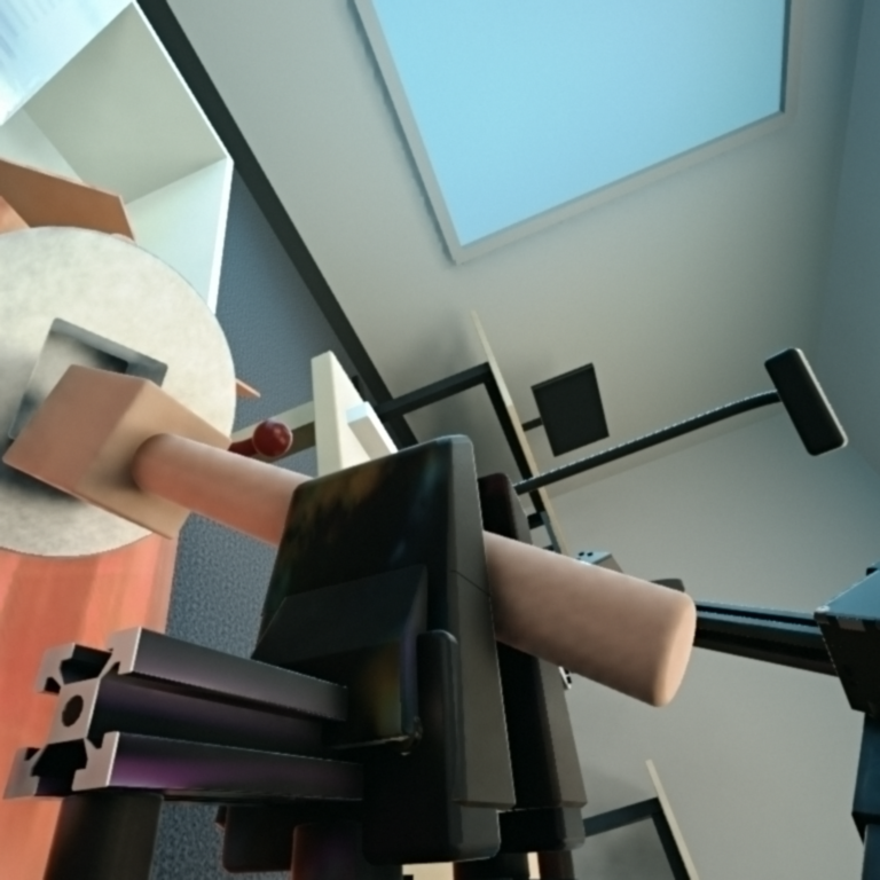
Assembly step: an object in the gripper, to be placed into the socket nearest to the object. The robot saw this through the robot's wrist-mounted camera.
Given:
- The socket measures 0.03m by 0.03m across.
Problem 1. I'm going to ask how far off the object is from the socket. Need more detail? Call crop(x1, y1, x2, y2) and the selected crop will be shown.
crop(0, 250, 430, 680)
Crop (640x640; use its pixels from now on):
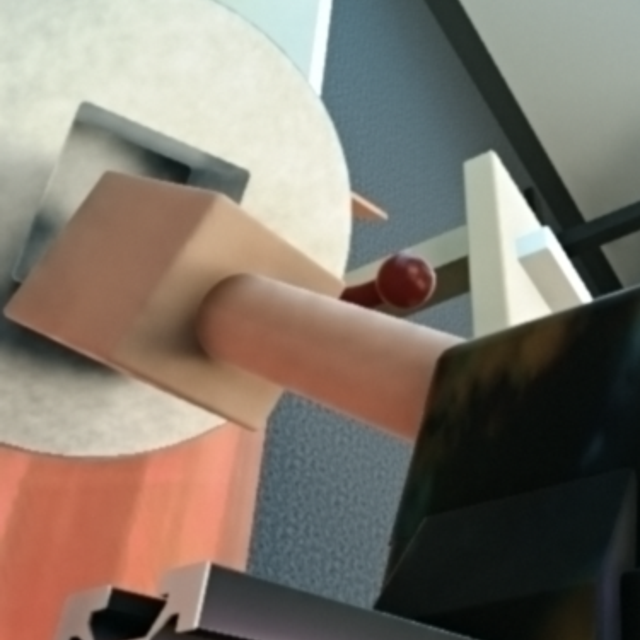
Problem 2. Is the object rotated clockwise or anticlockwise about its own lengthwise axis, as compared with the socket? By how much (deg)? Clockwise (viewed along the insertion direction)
13.4° clockwise
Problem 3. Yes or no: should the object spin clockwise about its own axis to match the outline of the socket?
No
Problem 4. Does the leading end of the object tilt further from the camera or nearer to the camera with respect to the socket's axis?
Nearer
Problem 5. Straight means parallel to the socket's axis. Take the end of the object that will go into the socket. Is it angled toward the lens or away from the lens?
Toward the lens
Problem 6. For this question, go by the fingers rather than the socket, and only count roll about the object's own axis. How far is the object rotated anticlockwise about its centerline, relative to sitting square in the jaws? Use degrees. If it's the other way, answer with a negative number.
-1.6
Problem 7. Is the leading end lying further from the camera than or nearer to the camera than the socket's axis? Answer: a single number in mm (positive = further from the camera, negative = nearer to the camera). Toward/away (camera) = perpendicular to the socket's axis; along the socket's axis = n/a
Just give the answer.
-1.4
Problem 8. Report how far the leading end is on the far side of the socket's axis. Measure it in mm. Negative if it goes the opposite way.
-1.4
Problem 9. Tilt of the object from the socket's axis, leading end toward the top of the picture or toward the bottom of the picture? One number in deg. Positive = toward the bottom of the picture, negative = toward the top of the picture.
-2.4
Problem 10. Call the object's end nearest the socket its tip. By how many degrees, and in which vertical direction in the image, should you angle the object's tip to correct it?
2.4° down
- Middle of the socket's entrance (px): (141, 220)
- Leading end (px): (127, 280)
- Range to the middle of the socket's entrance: 17.8 cm
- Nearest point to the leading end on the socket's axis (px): (151, 222)
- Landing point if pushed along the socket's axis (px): (118, 277)
